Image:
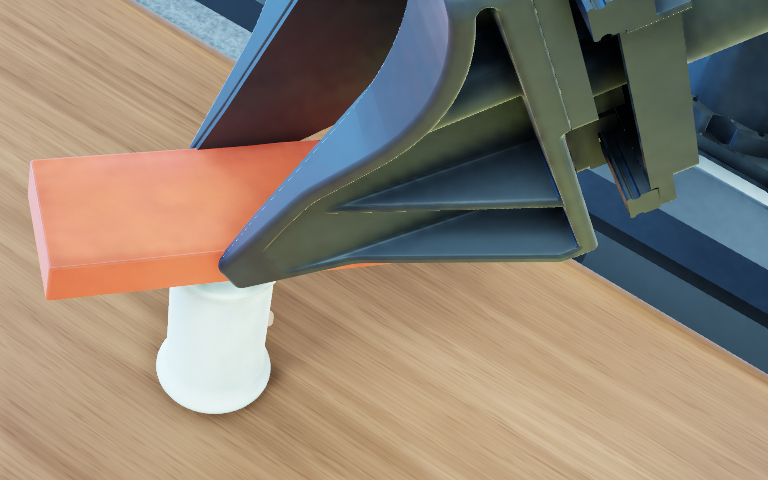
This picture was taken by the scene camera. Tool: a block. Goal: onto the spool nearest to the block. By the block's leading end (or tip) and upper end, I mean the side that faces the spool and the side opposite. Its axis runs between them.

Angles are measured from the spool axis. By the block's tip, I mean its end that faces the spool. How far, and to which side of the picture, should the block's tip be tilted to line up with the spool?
6° to the right
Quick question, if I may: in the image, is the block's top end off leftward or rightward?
It is off 6° rightward.
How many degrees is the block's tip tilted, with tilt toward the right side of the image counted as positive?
-6°
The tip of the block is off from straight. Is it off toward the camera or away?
away
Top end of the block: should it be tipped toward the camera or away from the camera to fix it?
away
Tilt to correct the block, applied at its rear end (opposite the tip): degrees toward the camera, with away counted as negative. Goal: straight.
-7°
